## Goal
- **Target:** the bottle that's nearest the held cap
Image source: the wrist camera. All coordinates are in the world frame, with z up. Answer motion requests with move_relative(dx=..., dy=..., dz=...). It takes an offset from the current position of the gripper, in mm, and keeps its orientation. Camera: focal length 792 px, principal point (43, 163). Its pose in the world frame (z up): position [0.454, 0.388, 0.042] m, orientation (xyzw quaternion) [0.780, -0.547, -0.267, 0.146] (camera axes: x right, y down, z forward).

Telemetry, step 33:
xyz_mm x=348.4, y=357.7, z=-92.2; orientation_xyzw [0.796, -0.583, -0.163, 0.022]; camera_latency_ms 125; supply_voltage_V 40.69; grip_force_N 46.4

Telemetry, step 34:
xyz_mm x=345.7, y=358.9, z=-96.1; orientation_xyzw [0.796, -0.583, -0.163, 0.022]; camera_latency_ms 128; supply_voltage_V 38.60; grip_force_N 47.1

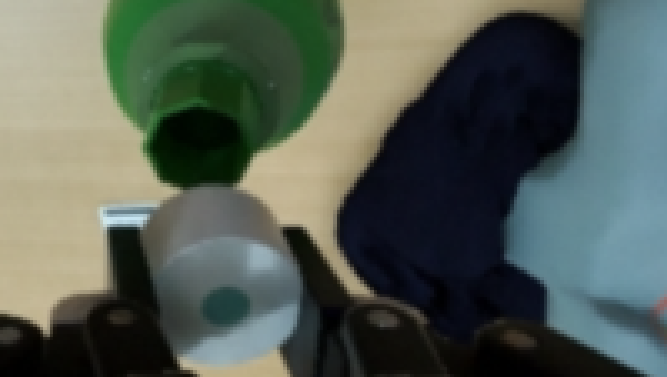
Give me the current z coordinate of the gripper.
-96.1

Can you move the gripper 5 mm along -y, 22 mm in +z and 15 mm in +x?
move_relative(dx=15.0, dy=-5.0, dz=22.0)

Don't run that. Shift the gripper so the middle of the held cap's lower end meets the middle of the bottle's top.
move_relative(dx=11.8, dy=8.5, dz=-15.8)
